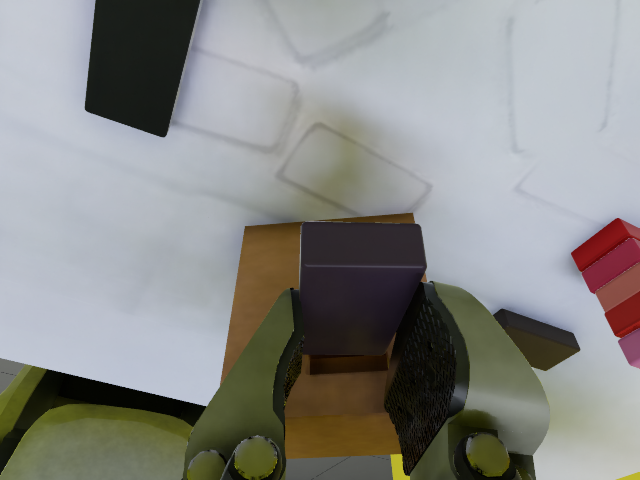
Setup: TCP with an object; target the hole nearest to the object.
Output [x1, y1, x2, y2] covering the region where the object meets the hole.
[80, 110, 450, 480]
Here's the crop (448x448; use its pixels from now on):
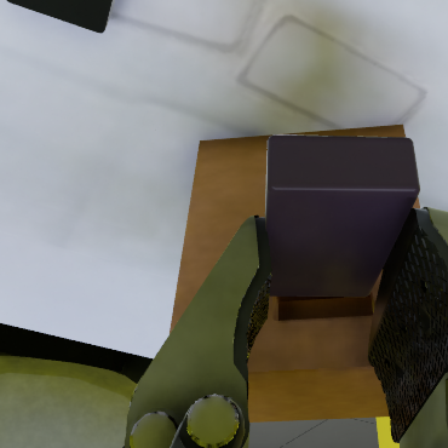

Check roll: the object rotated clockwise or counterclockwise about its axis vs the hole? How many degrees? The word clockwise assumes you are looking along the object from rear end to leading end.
0.3 deg counterclockwise

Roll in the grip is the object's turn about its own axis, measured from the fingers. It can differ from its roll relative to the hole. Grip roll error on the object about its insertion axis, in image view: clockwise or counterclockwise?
counterclockwise

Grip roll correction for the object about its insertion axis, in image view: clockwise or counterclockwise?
clockwise

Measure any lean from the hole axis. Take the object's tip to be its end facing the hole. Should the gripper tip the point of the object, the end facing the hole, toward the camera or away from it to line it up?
Toward the camera

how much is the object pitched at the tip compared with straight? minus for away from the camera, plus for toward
-12.4°

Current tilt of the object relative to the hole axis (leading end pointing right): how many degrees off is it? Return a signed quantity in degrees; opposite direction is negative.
-8.1

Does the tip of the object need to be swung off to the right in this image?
Yes.

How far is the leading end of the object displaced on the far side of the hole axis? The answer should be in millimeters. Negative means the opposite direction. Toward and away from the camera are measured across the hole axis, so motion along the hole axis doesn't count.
-4

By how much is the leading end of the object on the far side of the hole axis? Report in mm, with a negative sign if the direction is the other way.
-4

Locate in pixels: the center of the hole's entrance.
(322, 297)

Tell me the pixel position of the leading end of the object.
(315, 275)

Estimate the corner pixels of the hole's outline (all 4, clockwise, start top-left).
(273, 280), (370, 274), (375, 315), (272, 321)

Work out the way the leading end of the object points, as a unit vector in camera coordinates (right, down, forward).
[-0.05, 0.54, 0.84]

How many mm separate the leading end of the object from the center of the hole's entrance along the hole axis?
18 mm

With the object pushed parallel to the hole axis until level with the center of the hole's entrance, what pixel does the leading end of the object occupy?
(320, 308)

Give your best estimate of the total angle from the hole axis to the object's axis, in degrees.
14.8
